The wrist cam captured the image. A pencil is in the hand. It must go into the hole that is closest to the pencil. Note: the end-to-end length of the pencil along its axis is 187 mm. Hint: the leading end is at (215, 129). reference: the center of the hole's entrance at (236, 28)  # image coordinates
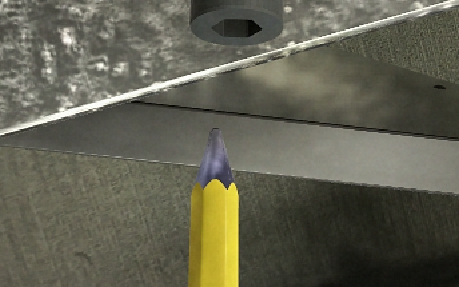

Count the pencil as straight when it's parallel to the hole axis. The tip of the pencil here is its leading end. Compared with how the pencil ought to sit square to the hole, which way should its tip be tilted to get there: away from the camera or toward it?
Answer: Toward it

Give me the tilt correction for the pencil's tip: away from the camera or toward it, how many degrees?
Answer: Toward the camera, 7°

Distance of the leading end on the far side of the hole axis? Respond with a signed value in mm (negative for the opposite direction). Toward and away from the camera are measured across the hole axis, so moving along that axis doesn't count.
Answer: +3

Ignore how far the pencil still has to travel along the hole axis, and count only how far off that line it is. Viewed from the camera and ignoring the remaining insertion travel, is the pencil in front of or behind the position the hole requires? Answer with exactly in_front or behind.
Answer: behind
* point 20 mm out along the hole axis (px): (235, 139)
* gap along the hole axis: 17 mm
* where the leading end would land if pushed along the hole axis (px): (217, 35)
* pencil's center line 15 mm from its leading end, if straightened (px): (214, 217)
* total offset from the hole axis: 5 mm
